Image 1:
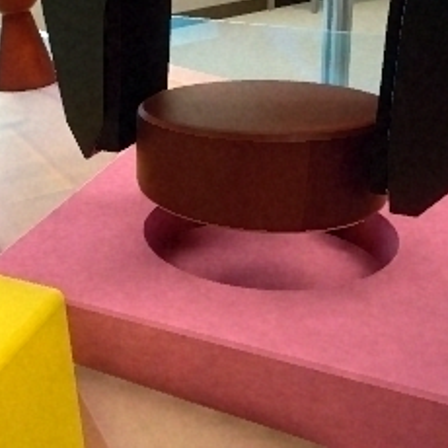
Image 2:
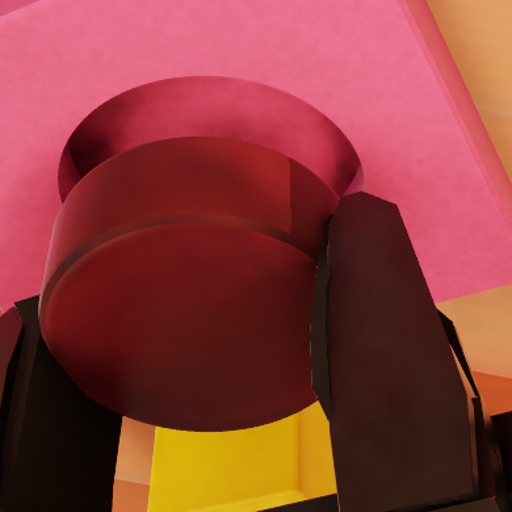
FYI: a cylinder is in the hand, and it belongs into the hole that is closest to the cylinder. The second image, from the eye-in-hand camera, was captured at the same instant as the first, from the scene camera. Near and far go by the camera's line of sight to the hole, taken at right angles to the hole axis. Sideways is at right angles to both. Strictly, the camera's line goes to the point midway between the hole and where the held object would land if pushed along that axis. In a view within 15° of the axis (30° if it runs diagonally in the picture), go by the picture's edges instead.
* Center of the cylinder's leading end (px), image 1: (251, 187)
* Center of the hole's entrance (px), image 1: (260, 226)
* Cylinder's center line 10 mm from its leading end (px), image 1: (255, 136)
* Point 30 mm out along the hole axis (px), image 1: (260, 75)
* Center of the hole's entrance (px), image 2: (210, 193)
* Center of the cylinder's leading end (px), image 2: (204, 247)
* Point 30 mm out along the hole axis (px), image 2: (197, 364)
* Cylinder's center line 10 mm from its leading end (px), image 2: (201, 300)
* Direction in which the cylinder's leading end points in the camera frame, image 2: [0.05, -0.66, 0.75]
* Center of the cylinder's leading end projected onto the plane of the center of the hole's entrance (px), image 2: (207, 202)
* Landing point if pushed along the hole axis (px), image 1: (252, 229)
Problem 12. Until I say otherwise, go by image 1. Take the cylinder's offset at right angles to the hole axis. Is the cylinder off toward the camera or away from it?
toward
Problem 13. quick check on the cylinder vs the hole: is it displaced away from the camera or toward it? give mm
toward the camera, 1.1 mm
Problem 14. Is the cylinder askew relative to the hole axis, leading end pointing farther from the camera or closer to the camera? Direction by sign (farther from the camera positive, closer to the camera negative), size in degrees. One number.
-2
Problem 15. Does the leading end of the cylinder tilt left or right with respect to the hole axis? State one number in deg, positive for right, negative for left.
-4
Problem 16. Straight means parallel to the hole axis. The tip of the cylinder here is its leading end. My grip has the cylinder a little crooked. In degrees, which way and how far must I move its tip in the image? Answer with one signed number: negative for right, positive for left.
-4°
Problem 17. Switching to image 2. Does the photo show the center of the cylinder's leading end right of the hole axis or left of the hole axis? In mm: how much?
0.3 mm left
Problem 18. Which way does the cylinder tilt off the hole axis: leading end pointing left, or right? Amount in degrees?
1 deg left
